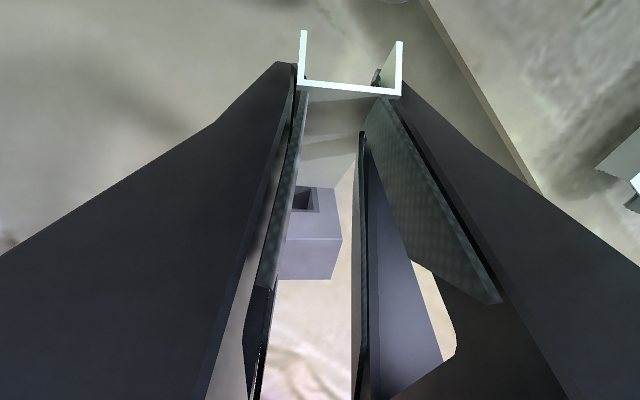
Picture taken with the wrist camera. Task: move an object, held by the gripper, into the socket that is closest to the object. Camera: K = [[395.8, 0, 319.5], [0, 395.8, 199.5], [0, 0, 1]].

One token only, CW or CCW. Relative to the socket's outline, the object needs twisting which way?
CCW
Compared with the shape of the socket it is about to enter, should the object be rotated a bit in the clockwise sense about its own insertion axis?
No
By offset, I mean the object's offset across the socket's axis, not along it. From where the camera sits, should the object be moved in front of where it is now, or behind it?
behind
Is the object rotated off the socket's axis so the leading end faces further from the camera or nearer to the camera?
further
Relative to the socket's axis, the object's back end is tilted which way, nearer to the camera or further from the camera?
nearer
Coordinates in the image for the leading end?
[311, 173]
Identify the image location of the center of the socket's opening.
[288, 197]
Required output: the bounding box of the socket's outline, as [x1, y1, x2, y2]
[263, 185, 313, 209]
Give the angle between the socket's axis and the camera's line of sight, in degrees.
42.9°
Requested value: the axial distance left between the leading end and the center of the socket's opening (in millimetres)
19.2 mm
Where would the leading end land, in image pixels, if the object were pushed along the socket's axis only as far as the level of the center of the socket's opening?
[304, 210]
